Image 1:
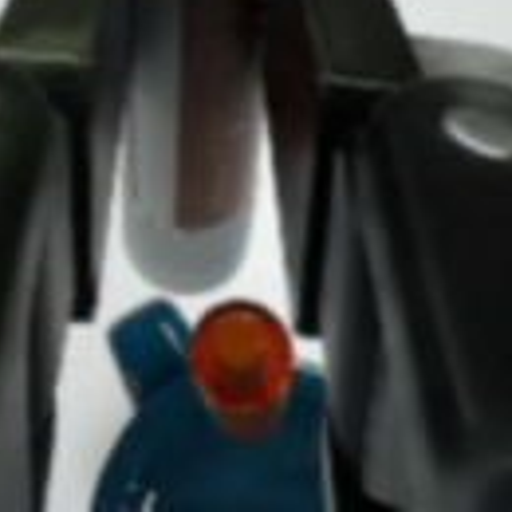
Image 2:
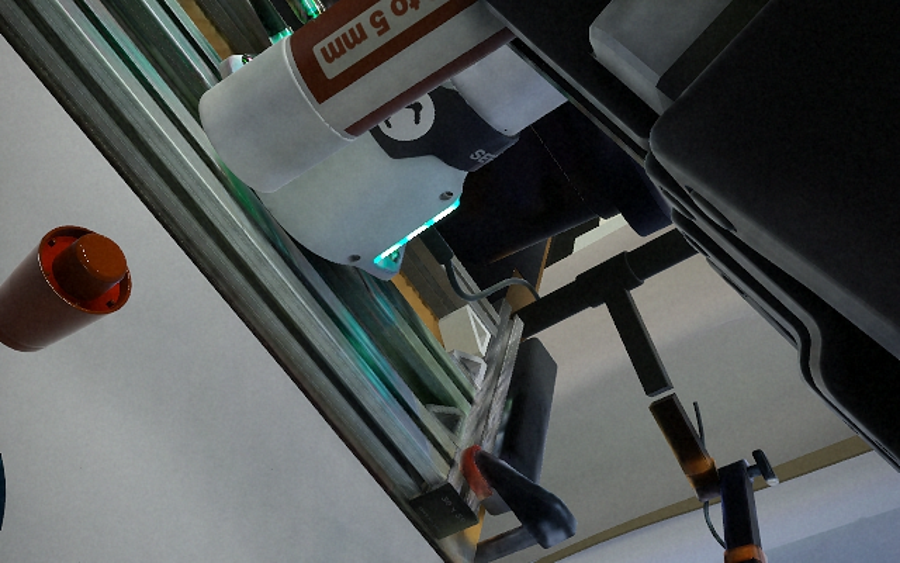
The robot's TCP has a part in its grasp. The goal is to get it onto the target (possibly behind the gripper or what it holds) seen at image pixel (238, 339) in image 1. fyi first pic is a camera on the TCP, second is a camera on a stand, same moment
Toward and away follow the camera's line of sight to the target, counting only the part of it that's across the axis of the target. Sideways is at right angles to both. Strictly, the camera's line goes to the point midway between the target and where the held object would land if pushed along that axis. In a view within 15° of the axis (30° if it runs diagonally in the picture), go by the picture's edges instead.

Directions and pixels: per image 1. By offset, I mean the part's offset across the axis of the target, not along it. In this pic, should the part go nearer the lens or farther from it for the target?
Farther
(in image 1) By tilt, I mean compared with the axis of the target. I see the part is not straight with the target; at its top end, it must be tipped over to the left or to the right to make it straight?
It must be tipped to the left.
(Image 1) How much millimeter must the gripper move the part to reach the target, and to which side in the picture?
5 mm to the right
